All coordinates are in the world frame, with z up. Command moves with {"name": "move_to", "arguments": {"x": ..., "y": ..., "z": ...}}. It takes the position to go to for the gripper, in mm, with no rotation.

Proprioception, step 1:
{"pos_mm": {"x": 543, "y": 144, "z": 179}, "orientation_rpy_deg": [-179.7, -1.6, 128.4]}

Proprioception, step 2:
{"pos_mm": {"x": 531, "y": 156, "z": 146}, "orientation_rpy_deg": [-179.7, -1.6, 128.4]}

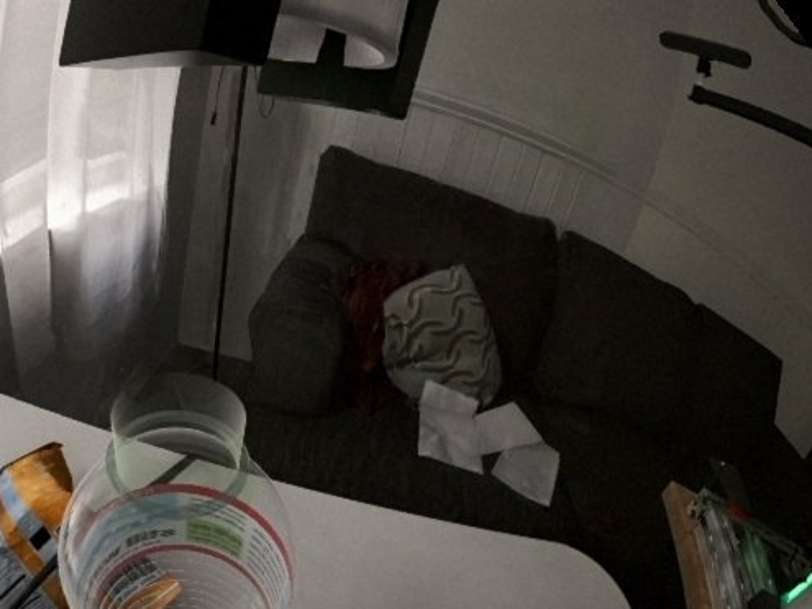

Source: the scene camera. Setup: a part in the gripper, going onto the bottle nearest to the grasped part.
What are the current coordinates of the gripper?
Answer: {"x": 531, "y": 156, "z": 146}
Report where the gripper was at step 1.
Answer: {"x": 543, "y": 144, "z": 179}
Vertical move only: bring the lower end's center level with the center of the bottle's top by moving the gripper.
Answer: {"name": "move_to", "arguments": {"x": 531, "y": 156, "z": 77}}
